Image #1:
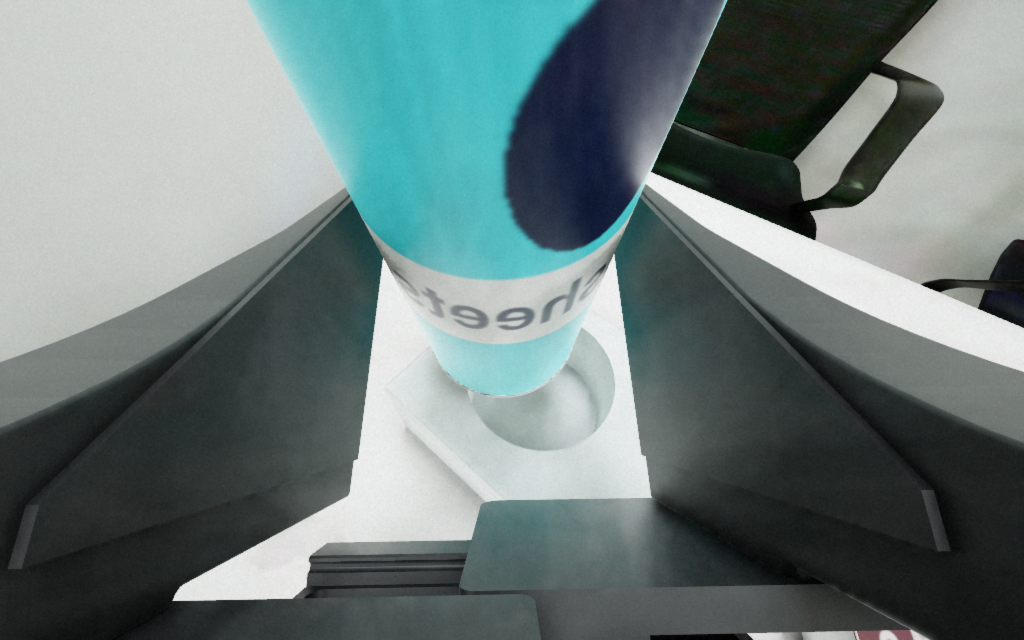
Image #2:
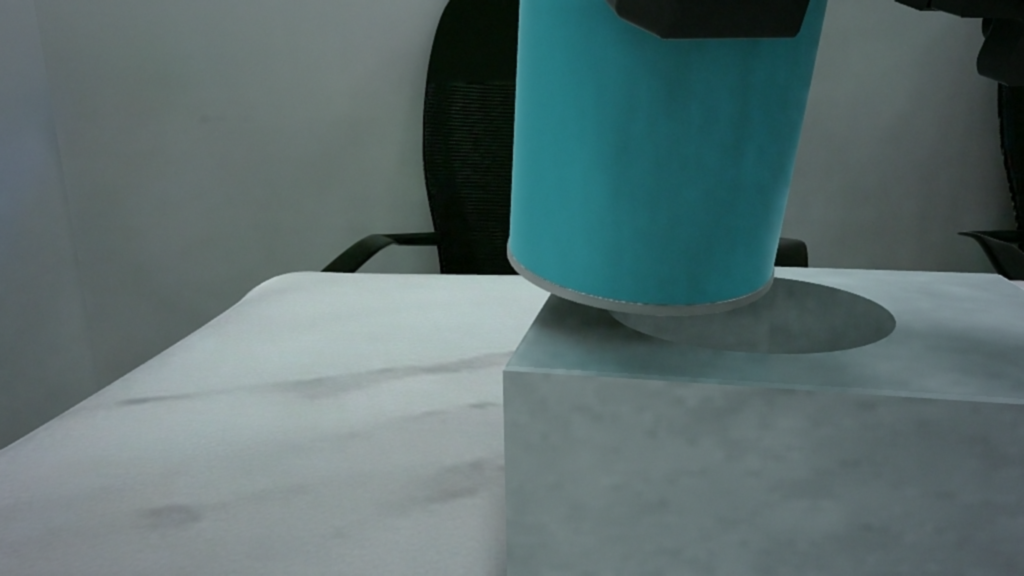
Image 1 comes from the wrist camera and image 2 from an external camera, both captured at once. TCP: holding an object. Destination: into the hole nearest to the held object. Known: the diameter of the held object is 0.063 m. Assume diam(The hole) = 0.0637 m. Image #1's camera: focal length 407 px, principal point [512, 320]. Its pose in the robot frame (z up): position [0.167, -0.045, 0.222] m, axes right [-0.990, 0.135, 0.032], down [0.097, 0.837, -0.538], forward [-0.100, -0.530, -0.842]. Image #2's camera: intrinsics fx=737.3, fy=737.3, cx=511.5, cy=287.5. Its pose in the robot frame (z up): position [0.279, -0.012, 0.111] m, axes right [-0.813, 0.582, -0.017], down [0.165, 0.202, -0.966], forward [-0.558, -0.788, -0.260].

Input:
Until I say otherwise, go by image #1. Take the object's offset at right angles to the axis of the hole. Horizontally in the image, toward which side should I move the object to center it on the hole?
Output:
The right.
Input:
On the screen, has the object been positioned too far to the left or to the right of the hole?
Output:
It has been positioned too far to the left.
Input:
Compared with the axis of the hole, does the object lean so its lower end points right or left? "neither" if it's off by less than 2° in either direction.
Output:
neither
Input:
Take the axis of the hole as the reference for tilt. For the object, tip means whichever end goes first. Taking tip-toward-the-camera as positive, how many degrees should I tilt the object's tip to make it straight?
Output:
10 degrees
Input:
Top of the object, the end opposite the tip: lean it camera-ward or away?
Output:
Away
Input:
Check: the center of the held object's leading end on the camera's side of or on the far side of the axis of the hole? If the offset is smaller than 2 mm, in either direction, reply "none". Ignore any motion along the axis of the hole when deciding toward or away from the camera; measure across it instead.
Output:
far side
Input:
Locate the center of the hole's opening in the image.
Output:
[540, 375]
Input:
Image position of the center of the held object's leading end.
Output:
[502, 325]
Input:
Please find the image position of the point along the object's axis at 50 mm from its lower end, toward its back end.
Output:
[500, 267]
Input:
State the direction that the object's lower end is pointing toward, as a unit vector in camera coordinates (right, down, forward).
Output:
[-0.01, 0.39, 0.92]
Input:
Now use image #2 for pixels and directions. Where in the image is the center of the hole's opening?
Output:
[743, 306]
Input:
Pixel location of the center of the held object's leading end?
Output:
[637, 258]
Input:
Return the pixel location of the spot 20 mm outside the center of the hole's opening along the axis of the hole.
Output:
[749, 222]
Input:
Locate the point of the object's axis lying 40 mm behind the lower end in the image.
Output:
[657, 89]
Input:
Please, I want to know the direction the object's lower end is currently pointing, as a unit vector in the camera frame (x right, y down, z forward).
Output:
[-0.04, 0.91, 0.41]
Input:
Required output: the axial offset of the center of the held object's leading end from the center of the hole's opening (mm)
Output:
10.1 mm
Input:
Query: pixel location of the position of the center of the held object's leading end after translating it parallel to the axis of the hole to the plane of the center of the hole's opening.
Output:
[635, 298]
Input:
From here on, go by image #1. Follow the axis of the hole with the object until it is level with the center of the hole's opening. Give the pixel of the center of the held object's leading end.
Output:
[502, 337]
